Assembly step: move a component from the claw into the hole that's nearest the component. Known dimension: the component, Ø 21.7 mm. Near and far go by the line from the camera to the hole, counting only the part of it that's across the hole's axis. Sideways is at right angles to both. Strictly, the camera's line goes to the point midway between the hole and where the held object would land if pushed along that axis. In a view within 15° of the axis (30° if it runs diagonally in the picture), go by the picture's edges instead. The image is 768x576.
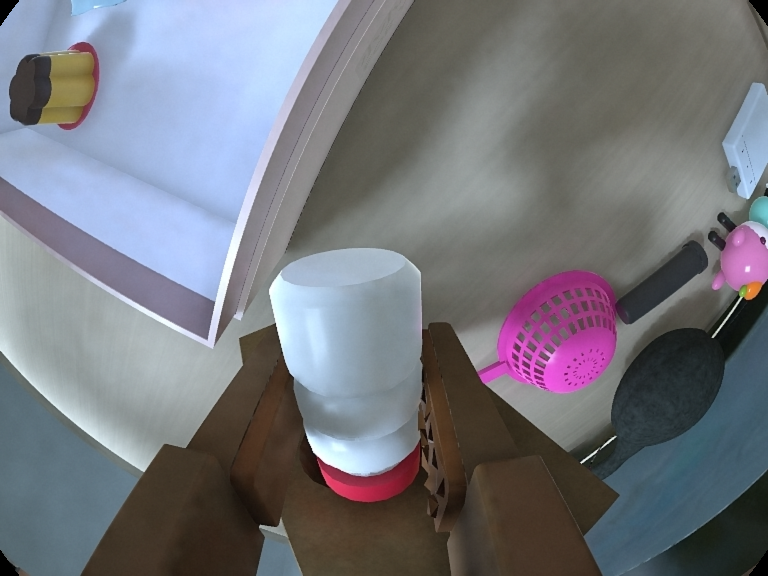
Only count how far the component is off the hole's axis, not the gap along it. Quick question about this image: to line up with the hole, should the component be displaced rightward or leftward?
It should be displaced leftward.
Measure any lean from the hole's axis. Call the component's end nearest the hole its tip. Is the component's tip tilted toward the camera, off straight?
Yes.
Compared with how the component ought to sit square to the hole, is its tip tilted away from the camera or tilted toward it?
Toward it
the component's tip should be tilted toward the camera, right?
no
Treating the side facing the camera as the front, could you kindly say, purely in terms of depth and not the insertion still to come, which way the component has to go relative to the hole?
Toward the back
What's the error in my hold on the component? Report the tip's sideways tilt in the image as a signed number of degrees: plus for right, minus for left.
-8.4°
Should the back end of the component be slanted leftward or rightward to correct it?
It should be slanted leftward.
